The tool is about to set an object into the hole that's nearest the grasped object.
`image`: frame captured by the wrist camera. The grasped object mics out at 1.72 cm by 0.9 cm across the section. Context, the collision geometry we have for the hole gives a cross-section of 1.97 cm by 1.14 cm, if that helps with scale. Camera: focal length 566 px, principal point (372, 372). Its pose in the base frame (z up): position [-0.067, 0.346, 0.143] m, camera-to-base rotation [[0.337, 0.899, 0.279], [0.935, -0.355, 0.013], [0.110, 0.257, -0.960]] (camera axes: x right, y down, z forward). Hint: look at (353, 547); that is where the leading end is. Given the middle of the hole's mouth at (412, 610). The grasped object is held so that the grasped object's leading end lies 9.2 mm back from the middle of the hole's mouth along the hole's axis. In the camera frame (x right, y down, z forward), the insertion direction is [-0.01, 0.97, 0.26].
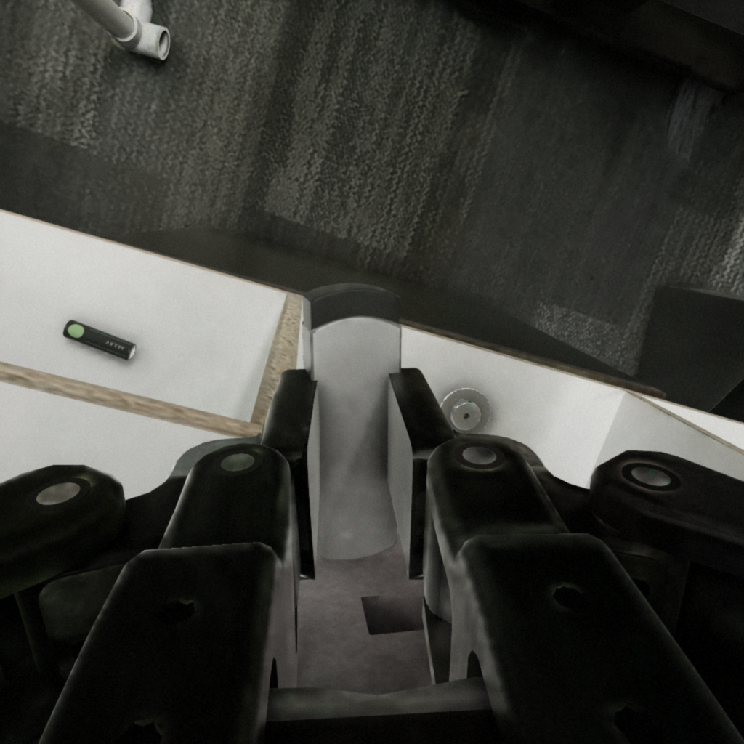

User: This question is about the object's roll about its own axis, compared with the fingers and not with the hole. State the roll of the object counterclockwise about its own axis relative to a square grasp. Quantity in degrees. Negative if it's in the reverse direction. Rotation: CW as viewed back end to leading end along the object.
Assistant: 13
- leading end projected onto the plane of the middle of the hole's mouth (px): (352, 585)

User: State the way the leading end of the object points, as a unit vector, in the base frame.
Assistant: [0.94, -0.34, -0.03]

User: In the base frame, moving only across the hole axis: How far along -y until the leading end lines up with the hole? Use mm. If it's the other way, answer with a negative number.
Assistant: -10.7

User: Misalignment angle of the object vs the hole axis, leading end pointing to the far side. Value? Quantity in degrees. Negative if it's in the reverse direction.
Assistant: 2

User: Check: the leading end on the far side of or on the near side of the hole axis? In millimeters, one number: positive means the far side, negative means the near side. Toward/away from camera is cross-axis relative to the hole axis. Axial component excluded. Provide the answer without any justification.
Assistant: 7.6

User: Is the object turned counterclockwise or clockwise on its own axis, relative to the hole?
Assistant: counterclockwise

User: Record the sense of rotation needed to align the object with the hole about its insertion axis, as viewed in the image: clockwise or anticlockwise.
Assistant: clockwise
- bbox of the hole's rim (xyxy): [360, 588, 468, 635]
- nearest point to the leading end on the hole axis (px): (414, 570)
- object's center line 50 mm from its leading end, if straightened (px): (354, 313)

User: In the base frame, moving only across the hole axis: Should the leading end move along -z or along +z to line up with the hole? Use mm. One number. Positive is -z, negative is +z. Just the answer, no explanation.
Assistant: -9.3

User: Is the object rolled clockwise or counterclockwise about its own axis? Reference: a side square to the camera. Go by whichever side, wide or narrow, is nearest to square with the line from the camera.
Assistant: counterclockwise
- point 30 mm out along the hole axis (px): (417, 474)
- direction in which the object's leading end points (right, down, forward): [0.00, 0.96, 0.29]
